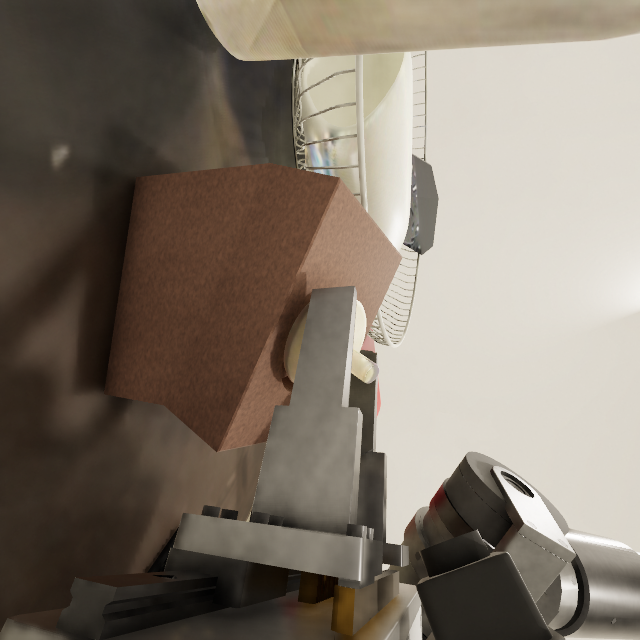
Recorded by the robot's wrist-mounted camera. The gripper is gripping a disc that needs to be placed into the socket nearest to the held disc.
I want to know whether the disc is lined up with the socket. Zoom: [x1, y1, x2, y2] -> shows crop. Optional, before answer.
[220, 230, 440, 450]
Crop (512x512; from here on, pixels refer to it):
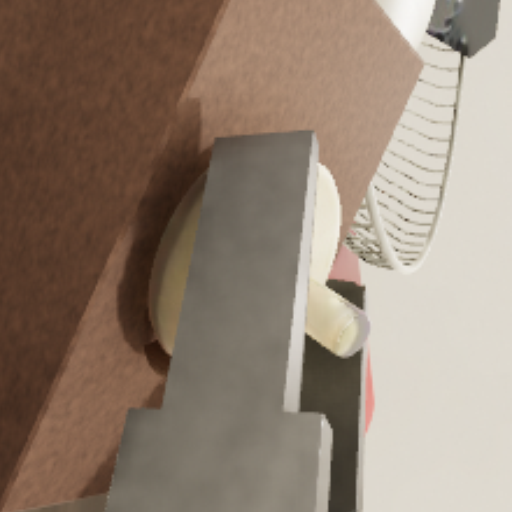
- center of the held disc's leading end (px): (224, 250)
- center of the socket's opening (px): (221, 278)
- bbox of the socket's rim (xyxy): [142, 172, 287, 380]
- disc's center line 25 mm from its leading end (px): (344, 309)
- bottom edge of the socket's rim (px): (168, 379)
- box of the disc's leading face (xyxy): [144, 141, 290, 354]
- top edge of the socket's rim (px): (273, 178)
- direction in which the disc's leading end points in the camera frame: [-0.78, -0.35, 0.51]
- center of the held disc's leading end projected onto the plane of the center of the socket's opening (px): (216, 246)
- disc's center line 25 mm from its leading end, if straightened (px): (343, 311)
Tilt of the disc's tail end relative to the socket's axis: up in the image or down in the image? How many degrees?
up, 1°
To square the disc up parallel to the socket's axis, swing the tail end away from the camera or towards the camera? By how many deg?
away, 1°
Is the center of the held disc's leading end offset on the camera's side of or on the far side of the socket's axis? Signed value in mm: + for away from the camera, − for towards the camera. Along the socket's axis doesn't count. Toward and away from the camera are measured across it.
-7.3
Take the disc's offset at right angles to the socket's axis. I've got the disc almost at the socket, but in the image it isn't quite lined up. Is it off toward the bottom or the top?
top
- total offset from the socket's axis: 8.7 mm
